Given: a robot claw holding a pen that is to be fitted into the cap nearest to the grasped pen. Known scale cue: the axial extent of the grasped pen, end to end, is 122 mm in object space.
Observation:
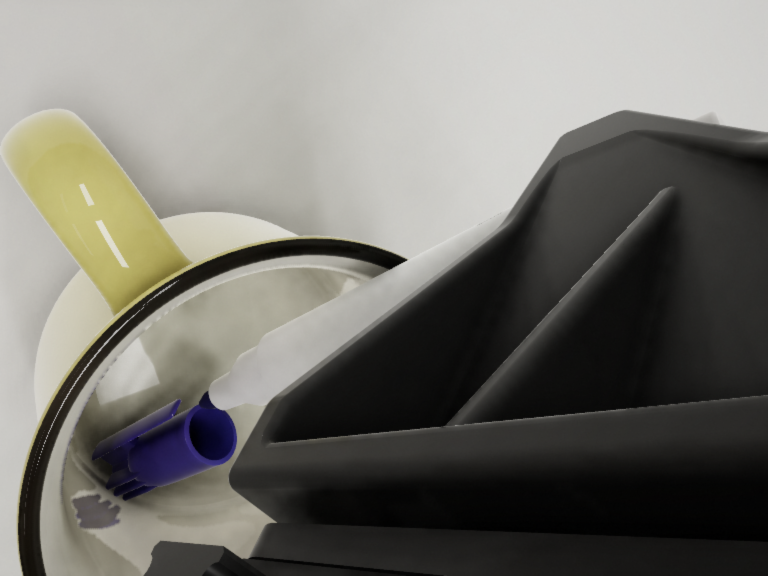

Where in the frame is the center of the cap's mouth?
(212,433)
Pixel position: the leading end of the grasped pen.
(201,404)
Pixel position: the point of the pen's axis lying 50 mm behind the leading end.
(359,328)
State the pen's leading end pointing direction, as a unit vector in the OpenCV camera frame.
[-0.76, 0.38, 0.53]
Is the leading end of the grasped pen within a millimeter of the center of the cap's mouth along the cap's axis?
no
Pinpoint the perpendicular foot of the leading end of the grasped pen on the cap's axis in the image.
(229,425)
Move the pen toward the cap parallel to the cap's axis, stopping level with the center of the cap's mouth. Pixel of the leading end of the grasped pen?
(184,413)
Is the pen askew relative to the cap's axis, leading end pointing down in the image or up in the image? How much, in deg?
0°
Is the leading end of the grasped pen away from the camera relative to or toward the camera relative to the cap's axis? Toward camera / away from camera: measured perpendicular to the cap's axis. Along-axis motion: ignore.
toward
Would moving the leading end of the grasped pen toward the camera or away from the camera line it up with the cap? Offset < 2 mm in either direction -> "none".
away
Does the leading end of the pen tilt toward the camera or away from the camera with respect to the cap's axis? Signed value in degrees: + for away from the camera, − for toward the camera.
-1
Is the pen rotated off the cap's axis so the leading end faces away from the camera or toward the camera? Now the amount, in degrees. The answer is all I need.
toward, 1°
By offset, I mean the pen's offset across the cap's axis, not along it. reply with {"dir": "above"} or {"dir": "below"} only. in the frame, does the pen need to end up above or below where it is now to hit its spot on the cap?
{"dir": "below"}
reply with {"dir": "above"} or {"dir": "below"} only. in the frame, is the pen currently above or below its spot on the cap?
{"dir": "above"}
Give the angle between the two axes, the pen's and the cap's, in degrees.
1°
